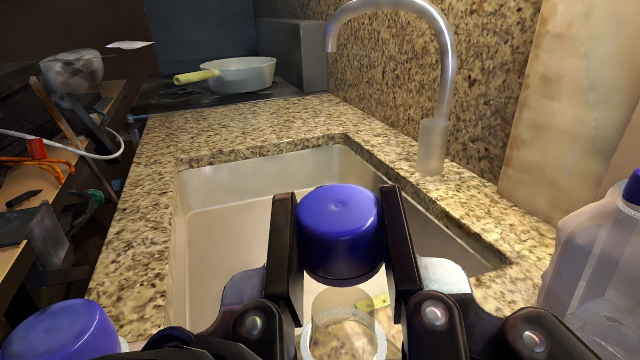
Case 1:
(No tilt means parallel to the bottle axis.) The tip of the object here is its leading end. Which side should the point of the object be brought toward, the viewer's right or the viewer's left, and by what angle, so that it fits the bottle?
The viewer's left, 4°

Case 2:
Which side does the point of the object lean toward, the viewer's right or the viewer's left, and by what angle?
The viewer's right, 4°

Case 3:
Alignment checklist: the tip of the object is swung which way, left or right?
right

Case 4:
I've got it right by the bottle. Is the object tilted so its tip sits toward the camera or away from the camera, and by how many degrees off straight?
Tip away from the camera, 6°

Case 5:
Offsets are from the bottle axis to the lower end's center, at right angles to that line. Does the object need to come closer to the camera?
Yes.

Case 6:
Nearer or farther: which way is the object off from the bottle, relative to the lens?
Farther

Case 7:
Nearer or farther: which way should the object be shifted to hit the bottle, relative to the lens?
Nearer
